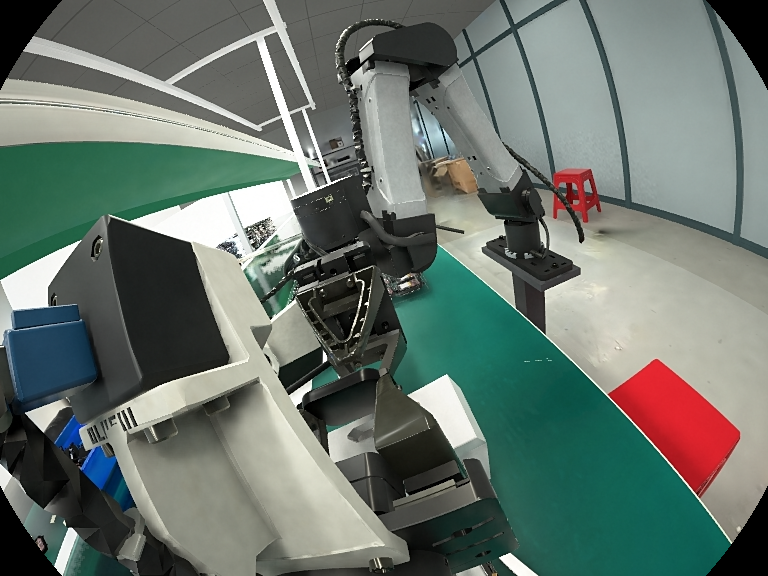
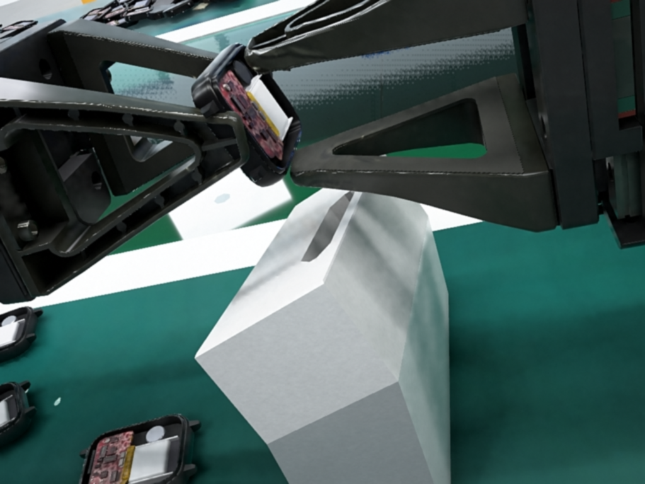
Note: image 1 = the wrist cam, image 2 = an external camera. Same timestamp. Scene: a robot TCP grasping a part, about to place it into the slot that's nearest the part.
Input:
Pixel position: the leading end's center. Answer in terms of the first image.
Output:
(364, 411)
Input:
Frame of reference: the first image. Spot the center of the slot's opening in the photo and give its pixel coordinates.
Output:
(382, 423)
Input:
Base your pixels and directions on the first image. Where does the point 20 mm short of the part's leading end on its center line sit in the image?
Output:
(349, 399)
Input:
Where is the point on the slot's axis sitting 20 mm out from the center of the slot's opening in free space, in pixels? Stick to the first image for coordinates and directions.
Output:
(366, 417)
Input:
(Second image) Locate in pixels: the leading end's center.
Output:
(286, 160)
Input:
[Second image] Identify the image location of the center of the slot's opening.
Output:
(329, 223)
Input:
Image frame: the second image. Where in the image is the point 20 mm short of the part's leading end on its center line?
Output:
(248, 109)
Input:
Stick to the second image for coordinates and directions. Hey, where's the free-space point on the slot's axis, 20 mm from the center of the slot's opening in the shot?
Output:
(293, 175)
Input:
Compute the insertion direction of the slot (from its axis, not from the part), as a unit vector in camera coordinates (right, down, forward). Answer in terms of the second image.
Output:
[0.59, 0.78, 0.22]
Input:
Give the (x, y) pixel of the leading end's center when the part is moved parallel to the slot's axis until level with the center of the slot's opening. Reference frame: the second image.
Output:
(332, 223)
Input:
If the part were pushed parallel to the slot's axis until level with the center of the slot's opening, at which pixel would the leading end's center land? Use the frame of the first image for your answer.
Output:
(384, 419)
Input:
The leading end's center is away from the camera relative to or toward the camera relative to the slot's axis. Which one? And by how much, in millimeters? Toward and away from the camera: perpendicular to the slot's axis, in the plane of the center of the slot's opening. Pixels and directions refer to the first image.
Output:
toward, 0.4 mm
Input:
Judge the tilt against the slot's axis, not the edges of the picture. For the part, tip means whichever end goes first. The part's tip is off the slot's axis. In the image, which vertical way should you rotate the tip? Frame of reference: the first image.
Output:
Up
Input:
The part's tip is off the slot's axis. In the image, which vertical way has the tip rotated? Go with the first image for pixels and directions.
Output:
Down
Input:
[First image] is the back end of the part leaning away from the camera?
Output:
no
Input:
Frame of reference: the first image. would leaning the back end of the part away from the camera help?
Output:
yes
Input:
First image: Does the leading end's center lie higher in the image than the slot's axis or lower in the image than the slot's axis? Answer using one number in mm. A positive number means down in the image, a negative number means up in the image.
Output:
-2.6
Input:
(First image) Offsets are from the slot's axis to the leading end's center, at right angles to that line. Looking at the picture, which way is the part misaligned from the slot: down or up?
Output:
Up
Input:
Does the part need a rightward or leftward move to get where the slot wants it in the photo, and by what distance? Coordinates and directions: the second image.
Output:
Leftward, 0.7 mm
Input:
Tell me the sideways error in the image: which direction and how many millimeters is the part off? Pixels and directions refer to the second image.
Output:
Right, 0.7 mm
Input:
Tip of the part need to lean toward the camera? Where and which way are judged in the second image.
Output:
Yes
